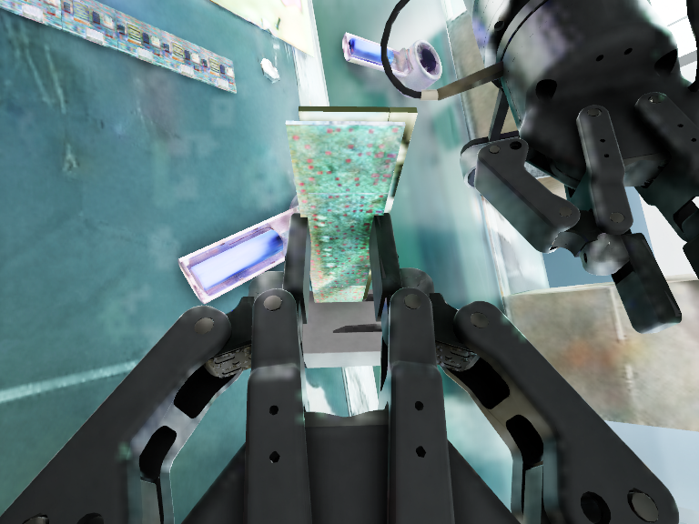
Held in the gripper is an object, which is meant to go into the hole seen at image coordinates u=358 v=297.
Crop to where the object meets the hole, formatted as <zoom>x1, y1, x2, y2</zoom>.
<zoom>250, 170, 420, 340</zoom>
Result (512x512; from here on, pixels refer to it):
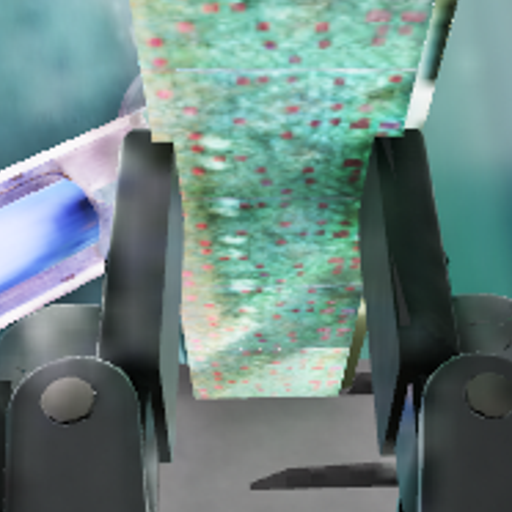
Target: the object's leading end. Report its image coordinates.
(273, 388)
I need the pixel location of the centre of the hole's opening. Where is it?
(328, 384)
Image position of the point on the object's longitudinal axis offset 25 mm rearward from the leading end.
(275, 346)
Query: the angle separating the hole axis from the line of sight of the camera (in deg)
20.8
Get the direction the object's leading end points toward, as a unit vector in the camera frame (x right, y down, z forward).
[-0.04, 0.43, 0.90]
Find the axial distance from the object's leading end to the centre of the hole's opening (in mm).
0.5
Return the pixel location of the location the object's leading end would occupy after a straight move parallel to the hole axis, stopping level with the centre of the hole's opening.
(273, 389)
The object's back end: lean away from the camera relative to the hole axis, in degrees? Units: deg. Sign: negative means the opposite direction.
-1.1
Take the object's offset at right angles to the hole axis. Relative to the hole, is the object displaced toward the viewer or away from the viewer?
Toward the viewer
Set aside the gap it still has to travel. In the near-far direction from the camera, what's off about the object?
It's too near the camera.
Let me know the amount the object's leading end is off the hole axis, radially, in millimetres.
11.9
